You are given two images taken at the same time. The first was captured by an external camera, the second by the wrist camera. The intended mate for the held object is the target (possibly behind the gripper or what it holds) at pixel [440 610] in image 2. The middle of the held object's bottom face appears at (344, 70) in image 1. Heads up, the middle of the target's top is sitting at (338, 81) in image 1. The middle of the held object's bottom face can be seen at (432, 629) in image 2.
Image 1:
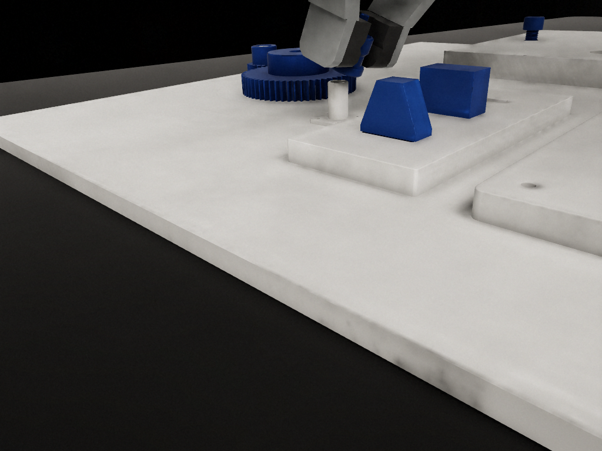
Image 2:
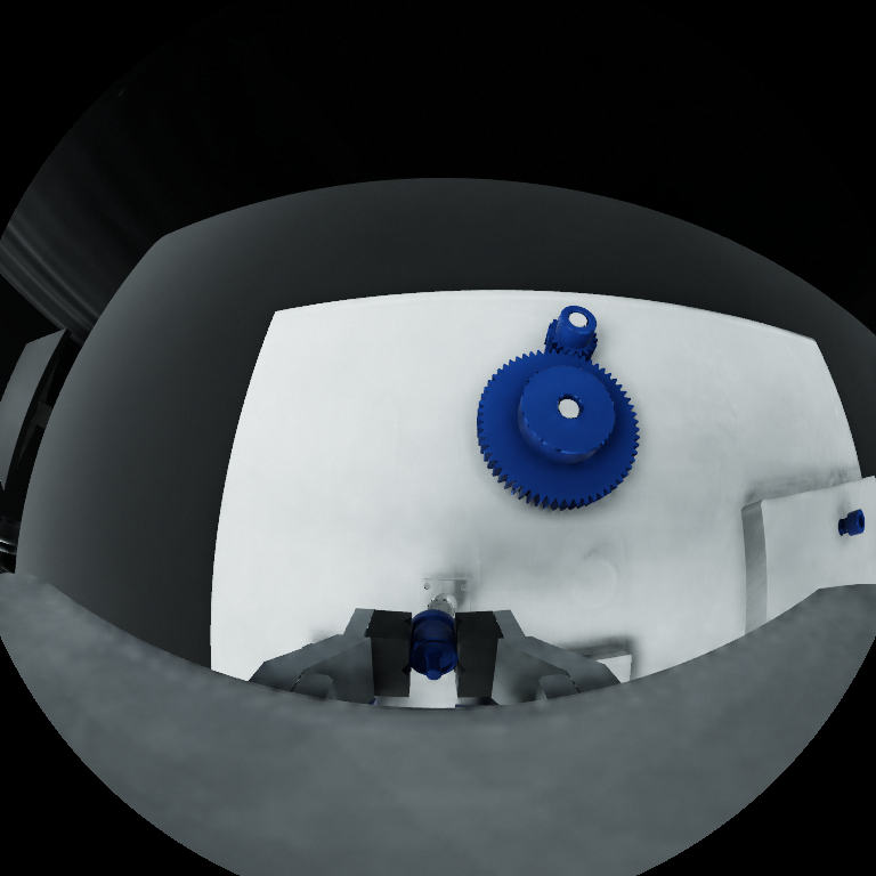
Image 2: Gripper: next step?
Tilt the held object's tail end 7° left and 20° up in the image, pivoting on its leading end. Move the held object 0.0017 m right and 0.0049 m up in the image. Then push it straight on.
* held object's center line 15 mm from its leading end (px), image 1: (358, 32)
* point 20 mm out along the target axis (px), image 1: (337, 28)
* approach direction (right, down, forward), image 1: [0.04, 0.90, 0.43]
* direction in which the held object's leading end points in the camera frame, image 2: [-0.02, 0.03, 1.00]
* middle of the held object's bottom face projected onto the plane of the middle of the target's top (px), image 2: (434, 626)
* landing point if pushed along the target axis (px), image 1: (344, 83)

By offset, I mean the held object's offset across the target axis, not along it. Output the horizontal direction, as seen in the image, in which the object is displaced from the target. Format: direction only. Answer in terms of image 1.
right

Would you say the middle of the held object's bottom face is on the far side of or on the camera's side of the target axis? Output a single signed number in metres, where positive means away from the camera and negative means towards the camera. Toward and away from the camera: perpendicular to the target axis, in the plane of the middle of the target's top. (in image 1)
-0.0044

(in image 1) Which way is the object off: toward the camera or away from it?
Toward the camera, 4.4 mm.
